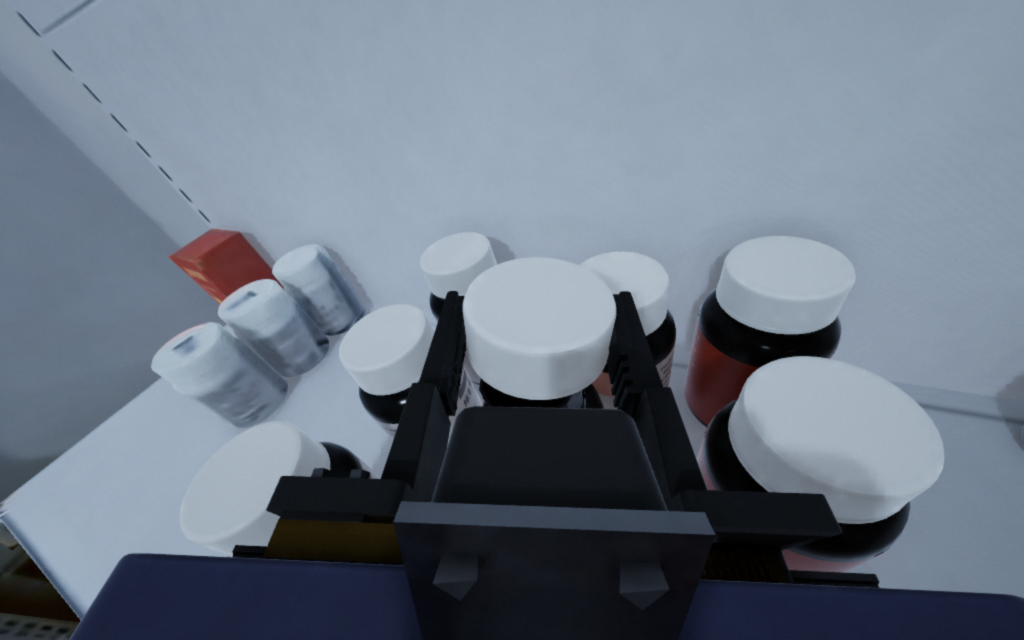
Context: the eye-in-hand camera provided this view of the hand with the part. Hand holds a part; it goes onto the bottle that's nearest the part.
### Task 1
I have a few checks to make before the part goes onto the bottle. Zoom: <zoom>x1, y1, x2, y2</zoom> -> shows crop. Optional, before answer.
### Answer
<zoom>430, 240, 710, 520</zoom>
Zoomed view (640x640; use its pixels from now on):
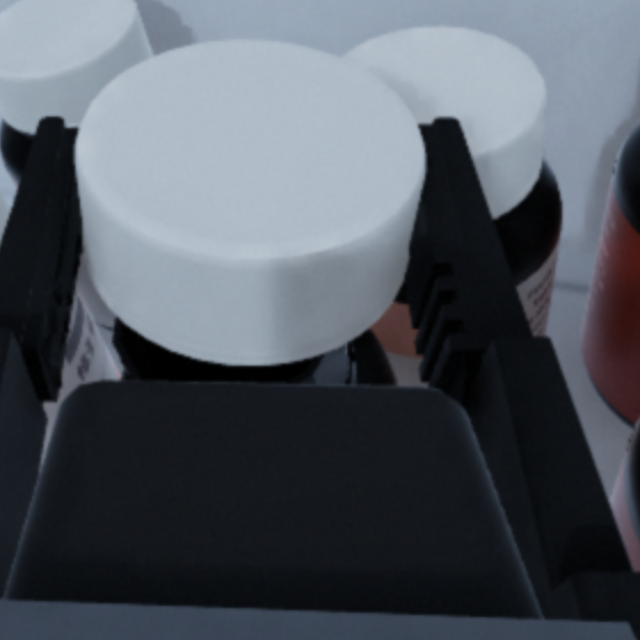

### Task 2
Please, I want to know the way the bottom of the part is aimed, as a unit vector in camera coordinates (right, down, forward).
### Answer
[0.02, 0.74, 0.67]

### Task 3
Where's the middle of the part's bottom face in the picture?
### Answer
[244, 230]

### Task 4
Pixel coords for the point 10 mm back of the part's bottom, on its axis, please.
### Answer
[246, 181]

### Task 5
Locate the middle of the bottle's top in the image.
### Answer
[224, 309]

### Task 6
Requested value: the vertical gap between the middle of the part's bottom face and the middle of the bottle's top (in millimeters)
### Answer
26 mm

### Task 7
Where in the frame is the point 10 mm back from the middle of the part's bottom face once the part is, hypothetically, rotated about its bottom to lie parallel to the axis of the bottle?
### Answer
[232, 183]

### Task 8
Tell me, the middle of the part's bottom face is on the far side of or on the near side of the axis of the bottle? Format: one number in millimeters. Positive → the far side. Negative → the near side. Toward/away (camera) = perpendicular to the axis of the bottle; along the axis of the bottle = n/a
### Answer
-8

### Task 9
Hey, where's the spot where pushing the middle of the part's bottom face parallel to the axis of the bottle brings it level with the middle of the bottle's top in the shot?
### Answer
[269, 333]

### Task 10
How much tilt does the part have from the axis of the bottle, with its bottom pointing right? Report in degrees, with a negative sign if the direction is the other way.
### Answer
-12

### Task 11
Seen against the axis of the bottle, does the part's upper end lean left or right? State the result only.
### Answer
Right
